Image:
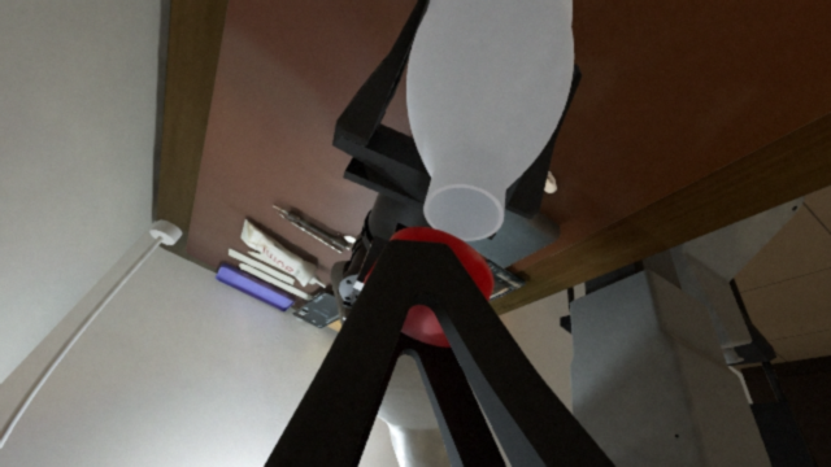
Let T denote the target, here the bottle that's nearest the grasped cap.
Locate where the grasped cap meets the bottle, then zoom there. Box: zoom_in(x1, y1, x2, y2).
zoom_in(340, 160, 580, 400)
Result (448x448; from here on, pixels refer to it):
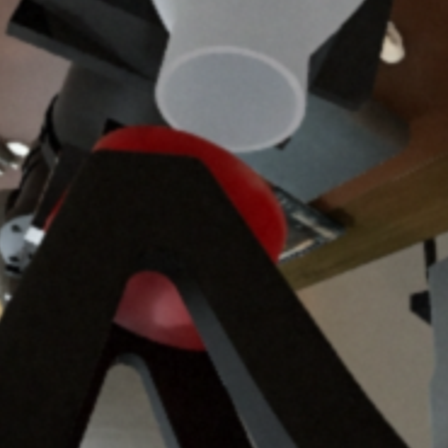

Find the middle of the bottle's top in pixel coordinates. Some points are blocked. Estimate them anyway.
[228, 103]

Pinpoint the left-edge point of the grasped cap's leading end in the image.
[90, 164]

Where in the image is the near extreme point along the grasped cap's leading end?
[196, 133]

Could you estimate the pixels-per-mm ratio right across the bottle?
6.1

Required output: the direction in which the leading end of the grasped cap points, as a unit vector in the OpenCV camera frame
[0.42, -0.67, 0.61]

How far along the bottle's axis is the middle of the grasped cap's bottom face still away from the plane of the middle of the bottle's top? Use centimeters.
2.03 cm

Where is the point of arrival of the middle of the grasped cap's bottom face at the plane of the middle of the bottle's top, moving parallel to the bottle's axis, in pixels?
[205, 104]

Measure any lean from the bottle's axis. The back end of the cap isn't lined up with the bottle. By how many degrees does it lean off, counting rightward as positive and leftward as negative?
-12°

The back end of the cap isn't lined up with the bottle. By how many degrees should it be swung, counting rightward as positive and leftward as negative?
+12°

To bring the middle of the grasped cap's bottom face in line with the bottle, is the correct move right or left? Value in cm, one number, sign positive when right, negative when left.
0.37

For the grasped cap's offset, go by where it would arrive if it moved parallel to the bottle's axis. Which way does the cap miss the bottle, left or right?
left
